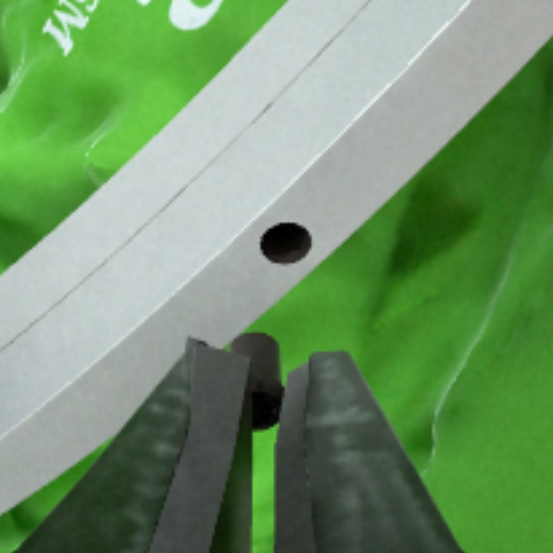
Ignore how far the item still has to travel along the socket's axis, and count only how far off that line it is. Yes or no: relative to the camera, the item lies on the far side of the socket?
Yes
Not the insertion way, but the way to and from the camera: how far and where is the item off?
2 mm too far from the camera
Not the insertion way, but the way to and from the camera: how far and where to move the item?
2 mm closer to the camera
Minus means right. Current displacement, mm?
4 mm
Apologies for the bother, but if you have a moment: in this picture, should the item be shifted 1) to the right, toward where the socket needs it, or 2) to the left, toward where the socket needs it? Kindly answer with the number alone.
1
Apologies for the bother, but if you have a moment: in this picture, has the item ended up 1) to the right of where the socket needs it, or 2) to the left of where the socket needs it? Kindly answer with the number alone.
2
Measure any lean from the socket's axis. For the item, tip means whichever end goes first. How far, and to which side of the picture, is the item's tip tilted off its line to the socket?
3° to the right
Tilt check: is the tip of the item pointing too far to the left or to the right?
right
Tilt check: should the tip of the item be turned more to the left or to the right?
left
